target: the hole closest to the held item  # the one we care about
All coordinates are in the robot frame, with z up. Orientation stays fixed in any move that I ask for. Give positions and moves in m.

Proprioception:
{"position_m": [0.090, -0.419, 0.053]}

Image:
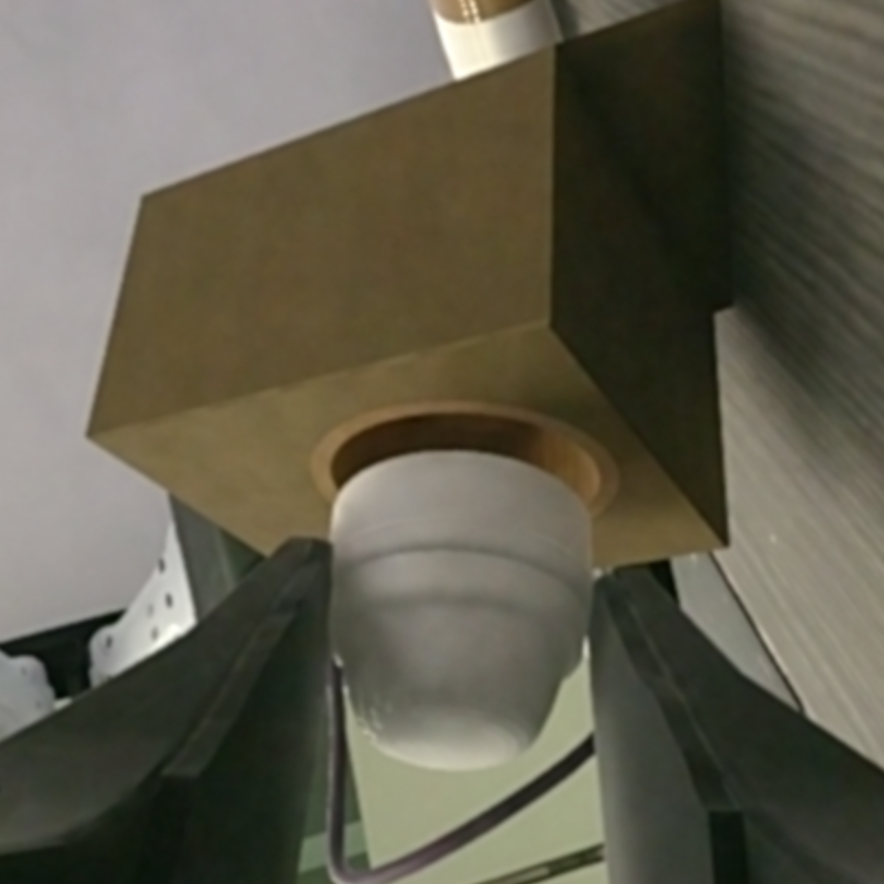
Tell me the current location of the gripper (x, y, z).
[0.090, -0.419, 0.053]
